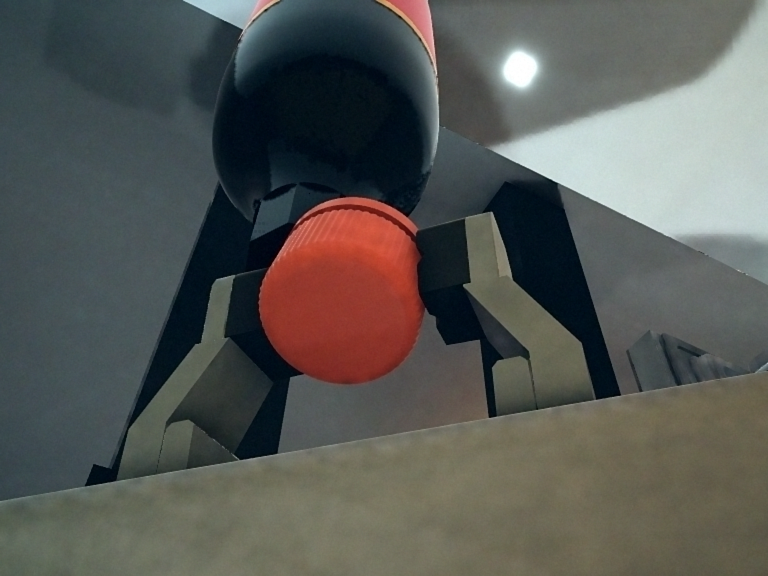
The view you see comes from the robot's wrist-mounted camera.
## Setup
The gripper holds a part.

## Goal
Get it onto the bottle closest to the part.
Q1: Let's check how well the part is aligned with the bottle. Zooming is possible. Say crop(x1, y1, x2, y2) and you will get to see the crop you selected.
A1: crop(130, 50, 520, 440)
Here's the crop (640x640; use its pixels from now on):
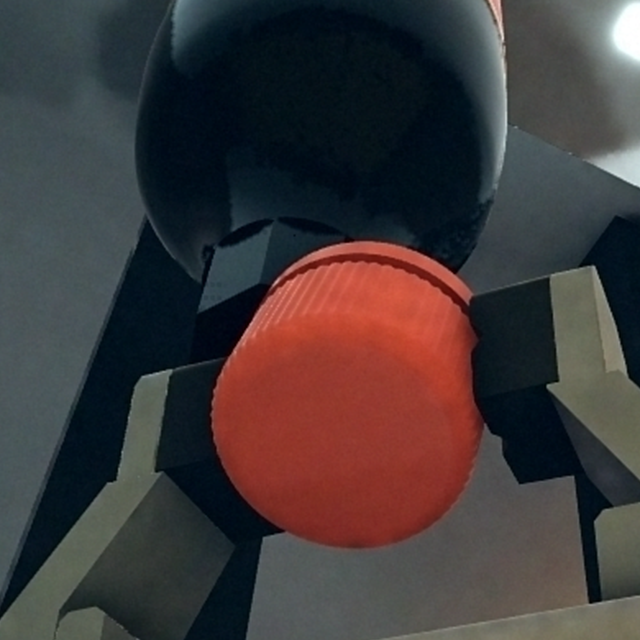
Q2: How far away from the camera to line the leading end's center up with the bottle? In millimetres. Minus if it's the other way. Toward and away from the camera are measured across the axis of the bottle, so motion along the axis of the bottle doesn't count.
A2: 7.0
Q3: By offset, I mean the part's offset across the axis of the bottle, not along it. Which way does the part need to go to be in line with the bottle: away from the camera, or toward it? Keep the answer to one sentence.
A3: It needs to go away from the camera.
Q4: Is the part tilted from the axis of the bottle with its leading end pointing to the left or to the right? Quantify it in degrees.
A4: Right, 9.0°
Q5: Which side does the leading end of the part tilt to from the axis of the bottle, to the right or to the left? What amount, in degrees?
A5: Right, 9.0°
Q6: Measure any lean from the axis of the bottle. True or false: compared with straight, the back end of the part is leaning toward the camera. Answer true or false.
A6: true
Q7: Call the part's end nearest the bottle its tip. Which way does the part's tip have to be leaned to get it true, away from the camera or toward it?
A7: Toward
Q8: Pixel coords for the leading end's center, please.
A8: (374, 357)
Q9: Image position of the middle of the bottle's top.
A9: (282, 362)
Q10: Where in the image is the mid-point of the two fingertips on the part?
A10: (378, 345)
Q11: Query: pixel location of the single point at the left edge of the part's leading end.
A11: (254, 332)
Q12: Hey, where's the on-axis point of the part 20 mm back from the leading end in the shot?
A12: (341, 437)
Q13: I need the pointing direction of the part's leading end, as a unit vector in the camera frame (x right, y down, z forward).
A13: [0.15, -0.46, 0.88]
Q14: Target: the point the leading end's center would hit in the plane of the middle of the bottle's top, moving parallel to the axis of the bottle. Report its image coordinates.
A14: (376, 332)
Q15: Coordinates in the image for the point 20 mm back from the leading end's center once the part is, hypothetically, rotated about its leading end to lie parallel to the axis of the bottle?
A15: (365, 471)
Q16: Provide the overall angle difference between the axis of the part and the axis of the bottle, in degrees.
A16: 14.6°
